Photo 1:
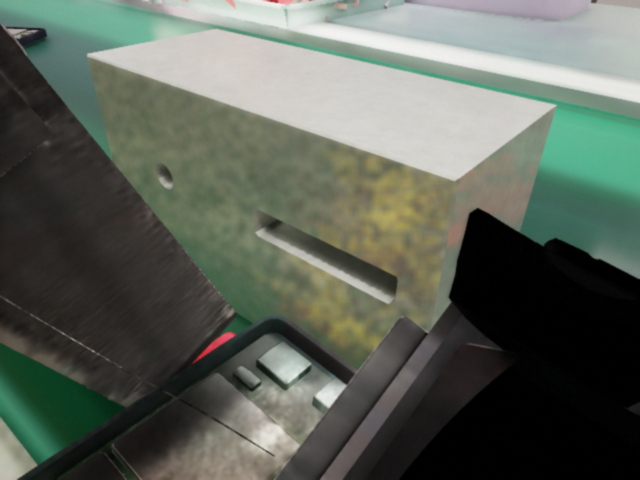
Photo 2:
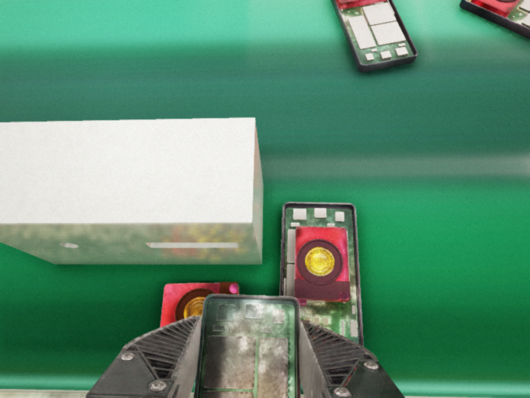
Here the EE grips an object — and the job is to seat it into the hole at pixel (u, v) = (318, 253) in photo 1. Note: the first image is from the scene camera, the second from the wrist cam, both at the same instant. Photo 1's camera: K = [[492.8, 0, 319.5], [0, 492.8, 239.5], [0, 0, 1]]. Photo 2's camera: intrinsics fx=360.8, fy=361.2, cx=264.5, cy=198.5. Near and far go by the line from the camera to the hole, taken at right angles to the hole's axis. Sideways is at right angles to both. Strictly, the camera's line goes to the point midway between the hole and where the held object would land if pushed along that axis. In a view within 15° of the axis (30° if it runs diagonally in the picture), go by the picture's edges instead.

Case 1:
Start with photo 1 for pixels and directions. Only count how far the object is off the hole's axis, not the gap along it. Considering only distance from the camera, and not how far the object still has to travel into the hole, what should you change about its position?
Move it farther from the camera
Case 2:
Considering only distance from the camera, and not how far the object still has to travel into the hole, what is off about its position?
It is too close to the camera
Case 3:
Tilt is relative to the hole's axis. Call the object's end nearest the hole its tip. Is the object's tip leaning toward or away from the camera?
It's leaning away from the camera.
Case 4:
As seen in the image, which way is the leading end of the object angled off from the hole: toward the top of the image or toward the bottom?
bottom
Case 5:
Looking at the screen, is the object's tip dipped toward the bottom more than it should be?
Yes
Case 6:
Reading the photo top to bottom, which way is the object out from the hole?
Toward the bottom
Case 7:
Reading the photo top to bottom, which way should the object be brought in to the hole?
Toward the top
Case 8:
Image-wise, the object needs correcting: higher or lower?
Higher
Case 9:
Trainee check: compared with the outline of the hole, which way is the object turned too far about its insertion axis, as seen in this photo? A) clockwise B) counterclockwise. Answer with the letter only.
A
